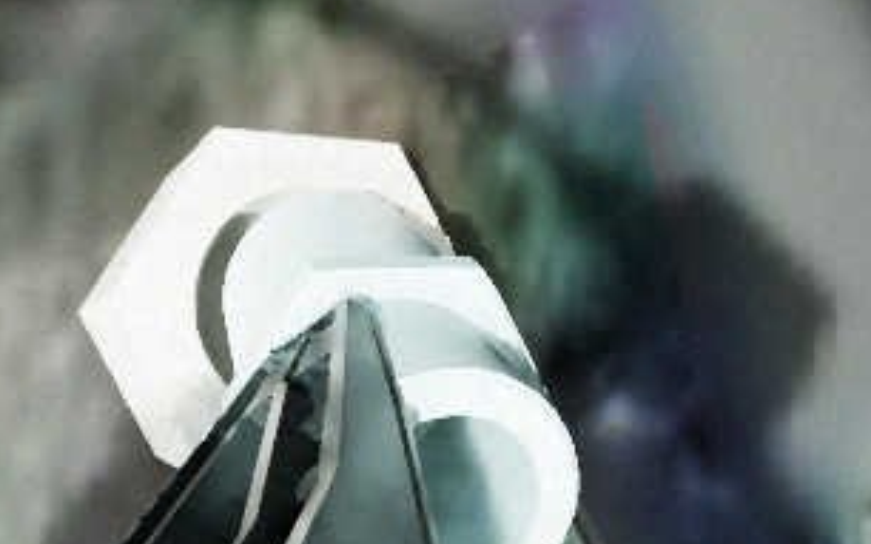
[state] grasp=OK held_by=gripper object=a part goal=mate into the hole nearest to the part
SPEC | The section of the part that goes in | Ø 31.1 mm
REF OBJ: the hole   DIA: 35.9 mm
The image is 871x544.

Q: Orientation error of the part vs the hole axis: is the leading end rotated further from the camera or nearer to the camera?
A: further
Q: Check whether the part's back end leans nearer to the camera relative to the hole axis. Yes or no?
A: yes
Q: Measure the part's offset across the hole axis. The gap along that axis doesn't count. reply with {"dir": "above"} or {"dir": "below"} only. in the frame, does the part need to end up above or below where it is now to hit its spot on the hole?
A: {"dir": "below"}
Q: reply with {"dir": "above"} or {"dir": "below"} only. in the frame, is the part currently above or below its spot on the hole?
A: {"dir": "above"}
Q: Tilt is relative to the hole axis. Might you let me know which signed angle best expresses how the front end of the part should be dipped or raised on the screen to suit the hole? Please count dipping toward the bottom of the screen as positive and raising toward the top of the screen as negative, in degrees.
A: +19°
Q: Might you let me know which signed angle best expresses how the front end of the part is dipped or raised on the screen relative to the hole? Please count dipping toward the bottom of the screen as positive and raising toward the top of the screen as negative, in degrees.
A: -19°
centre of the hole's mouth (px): (309, 301)
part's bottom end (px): (329, 293)
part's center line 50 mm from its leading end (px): (415, 450)
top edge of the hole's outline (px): (289, 188)
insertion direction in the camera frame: [-0.38, 0.16, 0.91]
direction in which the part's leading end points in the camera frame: [-0.22, -0.21, 0.95]
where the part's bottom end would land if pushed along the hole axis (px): (311, 296)
